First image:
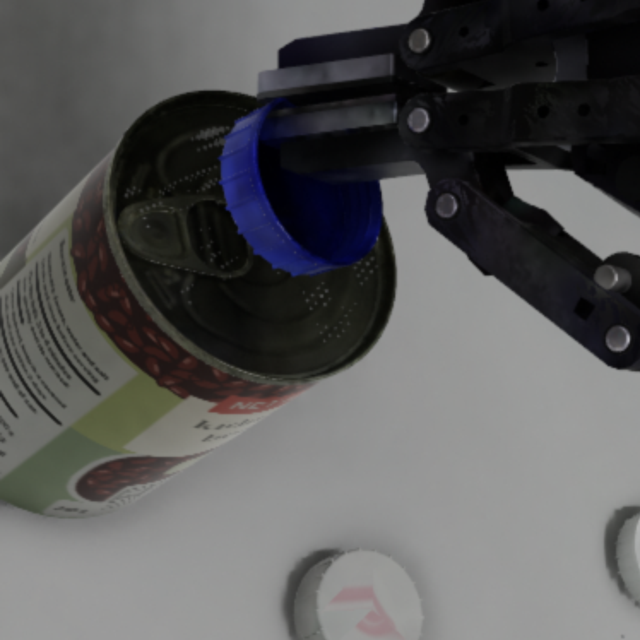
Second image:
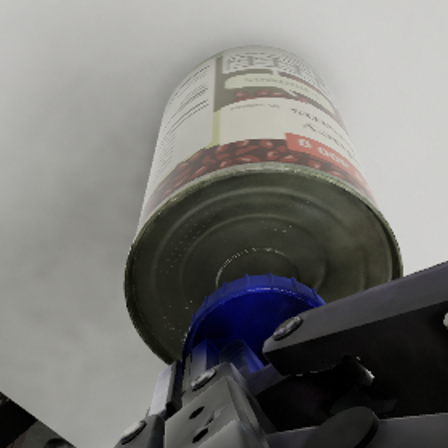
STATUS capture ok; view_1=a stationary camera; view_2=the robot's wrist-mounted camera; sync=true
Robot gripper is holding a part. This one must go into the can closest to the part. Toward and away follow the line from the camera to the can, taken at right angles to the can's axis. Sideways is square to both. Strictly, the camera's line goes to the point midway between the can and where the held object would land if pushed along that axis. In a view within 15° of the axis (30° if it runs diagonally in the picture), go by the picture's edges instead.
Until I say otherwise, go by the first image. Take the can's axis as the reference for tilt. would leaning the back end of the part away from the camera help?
no
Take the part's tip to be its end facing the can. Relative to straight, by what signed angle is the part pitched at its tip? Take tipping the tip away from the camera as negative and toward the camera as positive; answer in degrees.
+5.6°
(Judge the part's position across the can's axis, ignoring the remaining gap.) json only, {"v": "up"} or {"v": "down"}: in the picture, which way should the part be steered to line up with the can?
{"v": "down"}
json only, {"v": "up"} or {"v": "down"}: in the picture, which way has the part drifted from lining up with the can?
{"v": "up"}
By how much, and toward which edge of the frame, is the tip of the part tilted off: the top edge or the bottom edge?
13.3° toward the top edge
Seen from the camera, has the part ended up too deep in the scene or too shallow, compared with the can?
Too shallow
